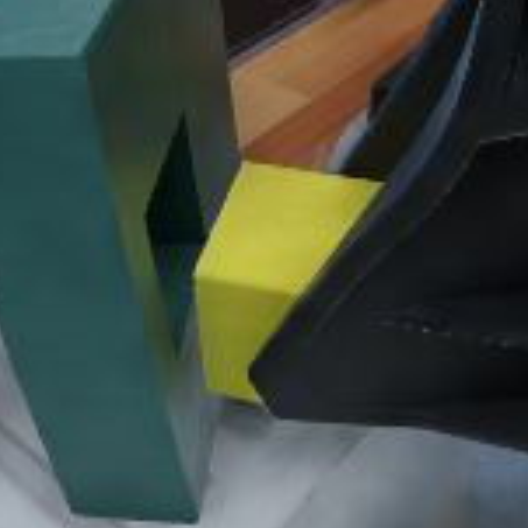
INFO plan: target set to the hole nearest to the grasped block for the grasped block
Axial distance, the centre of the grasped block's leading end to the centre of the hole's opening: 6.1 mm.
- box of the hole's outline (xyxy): [143, 108, 207, 360]

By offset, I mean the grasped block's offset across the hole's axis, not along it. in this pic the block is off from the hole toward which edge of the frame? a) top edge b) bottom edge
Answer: b

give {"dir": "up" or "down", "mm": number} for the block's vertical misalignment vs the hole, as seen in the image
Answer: {"dir": "down", "mm": 7.3}

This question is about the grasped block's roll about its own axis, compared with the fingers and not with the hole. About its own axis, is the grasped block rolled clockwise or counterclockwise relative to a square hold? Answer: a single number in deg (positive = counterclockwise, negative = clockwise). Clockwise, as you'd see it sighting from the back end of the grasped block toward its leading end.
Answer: 1
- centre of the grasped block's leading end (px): [223, 276]

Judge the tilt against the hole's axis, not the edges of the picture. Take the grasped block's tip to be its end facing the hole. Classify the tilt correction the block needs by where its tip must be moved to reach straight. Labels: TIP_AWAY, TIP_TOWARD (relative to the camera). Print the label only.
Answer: TIP_TOWARD

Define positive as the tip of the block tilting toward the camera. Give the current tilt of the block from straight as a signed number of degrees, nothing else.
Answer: -2
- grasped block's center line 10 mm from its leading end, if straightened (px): [281, 277]
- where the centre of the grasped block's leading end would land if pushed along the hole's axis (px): [189, 276]
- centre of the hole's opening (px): [179, 232]

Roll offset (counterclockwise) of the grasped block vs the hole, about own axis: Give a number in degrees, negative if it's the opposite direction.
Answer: 3

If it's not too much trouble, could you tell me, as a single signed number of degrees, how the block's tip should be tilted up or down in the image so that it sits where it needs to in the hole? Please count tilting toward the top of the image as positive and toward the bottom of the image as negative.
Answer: -9°

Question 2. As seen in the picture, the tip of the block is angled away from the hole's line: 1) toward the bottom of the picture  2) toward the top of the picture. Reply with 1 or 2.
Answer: 2
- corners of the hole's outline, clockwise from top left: [184, 108], [207, 245], [176, 360], [143, 216]

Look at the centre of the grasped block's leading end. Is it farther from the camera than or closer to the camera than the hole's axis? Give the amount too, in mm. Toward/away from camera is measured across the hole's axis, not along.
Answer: Can't tell exactly from this view: somewhere between 5.0 mm farther and 15.0 mm farther. A closer look or another angle would help.
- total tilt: 9°
